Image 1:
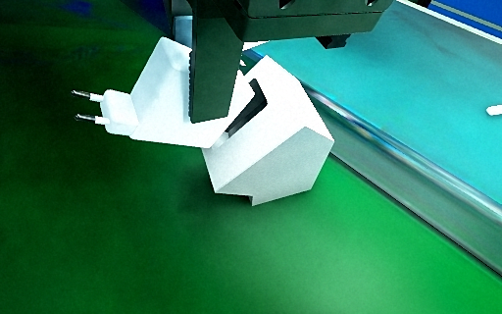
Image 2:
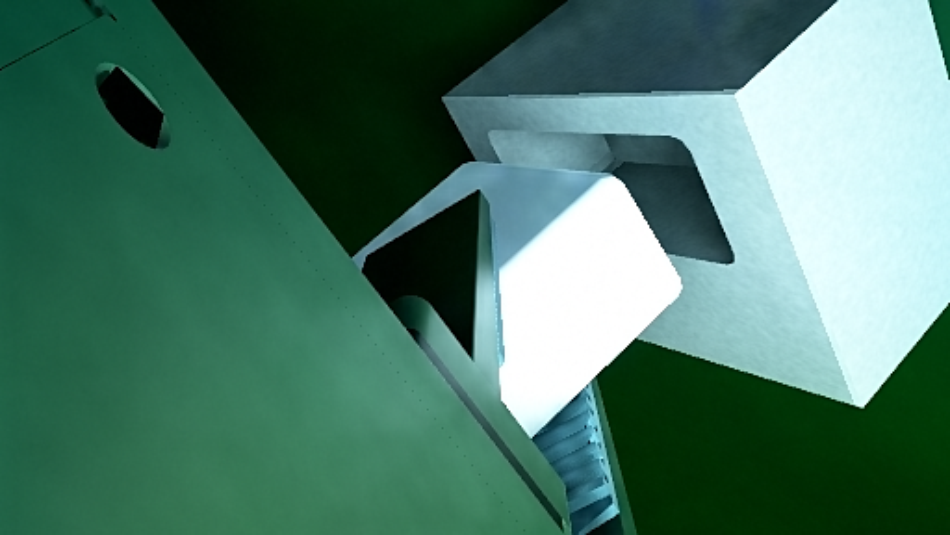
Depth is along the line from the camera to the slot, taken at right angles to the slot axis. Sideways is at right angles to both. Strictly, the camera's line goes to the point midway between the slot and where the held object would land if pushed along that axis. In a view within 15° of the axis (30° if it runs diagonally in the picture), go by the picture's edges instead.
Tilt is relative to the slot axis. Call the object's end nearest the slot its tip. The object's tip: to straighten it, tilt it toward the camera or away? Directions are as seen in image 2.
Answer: Away, by 6°.

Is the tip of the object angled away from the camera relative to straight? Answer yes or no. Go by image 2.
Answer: no

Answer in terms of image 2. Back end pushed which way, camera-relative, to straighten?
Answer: Toward the camera.

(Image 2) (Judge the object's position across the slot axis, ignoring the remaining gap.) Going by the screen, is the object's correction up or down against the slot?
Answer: The correction is down on the screen.

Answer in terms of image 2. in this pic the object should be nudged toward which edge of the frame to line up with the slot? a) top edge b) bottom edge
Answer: b

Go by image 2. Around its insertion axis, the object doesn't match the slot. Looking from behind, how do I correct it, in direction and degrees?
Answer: Clockwise by 5°

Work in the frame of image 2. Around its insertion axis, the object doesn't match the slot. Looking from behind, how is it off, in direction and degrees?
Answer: Counter-clockwise by 5°
